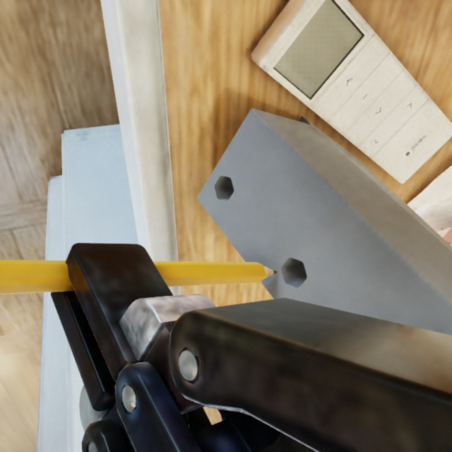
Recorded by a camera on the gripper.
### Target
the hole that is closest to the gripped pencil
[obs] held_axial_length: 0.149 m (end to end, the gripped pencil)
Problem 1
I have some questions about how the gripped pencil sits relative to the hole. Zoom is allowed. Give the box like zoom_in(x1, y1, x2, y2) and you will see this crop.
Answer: zoom_in(240, 210, 350, 320)
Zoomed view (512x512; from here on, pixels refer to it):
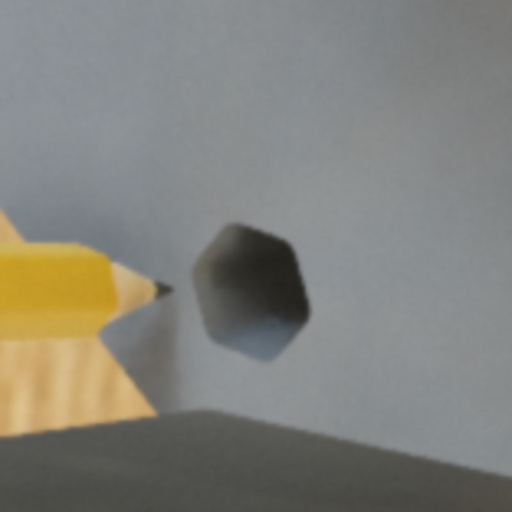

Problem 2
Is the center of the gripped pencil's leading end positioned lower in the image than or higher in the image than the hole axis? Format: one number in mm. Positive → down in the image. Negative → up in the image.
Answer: -1.5

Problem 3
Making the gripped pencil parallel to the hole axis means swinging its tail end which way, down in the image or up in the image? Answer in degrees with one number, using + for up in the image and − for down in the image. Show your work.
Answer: Leading end at (170, 289)
10 mm back along its center line: (95, 290)
If it were straight, that would be at (100, 303)
The difference has a component of 13.0 px up in the image
At about 12.07 px/mm, that's 13.0 / 12.07 = 1.1 mm
Its tail end leans asin(1.1 / 10) = 6° that way, so its leading end points down in the image
Final answer: -6

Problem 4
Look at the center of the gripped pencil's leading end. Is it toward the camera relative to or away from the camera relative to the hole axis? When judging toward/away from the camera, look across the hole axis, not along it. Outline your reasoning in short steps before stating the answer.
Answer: Leading end at (170, 289), hole at (249, 292)
Gap along the axis ≈ 0.3 mm
Pushed straight in, it lands at (172, 289)
Its miss has a component of 74.1 px away from the camera
Scale that way ≈ 9.54 px/mm
Offset = 74.1 / 9.54 = 7.8 mm
Final answer: Away

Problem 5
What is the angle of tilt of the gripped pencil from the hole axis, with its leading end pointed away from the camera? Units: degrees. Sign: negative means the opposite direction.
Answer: -2

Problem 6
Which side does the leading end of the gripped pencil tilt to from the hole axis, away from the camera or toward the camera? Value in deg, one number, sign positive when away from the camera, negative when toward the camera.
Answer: -2

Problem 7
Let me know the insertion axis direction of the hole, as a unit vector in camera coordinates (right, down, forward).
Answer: [0.68, -0.03, 0.73]

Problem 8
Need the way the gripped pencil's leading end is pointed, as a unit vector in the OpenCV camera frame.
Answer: [0.71, 0.07, 0.70]

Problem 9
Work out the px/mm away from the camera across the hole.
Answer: 9.9
